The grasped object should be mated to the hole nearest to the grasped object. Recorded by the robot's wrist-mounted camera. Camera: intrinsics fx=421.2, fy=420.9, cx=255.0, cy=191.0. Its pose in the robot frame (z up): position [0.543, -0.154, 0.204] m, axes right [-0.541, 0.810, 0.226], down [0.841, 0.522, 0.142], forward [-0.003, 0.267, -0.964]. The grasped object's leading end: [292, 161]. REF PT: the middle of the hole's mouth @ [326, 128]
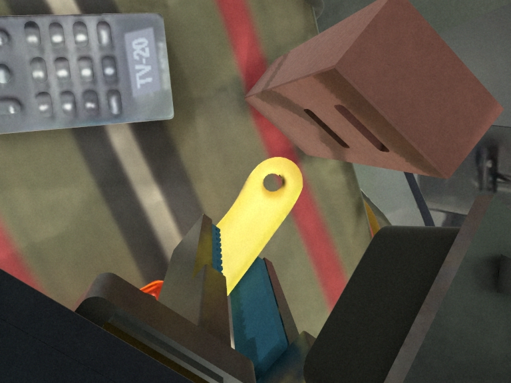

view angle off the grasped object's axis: 82°
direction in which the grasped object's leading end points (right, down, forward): [0.57, -0.82, 0.03]
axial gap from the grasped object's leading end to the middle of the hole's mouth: 17.1 mm
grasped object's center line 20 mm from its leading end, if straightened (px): [256, 206]
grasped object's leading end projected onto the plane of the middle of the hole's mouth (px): [322, 124]
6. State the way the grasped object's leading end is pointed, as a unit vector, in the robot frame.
[-1.00, 0.04, -0.01]
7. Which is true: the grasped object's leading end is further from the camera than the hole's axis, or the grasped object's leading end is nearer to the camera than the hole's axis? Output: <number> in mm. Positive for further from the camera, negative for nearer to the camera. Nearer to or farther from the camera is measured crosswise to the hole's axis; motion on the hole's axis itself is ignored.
-1.6
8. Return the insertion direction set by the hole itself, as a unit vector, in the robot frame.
[-0.99, 0.11, 0.00]
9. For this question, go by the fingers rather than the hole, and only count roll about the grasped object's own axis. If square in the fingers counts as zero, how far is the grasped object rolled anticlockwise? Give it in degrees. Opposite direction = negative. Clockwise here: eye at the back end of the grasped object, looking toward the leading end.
18
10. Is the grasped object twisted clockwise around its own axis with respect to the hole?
no
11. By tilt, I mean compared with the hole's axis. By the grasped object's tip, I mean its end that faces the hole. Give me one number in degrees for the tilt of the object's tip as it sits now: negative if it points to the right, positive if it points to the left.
+4°
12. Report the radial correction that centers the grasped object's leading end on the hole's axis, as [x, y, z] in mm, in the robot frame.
[0.3, 2.6, -0.8]
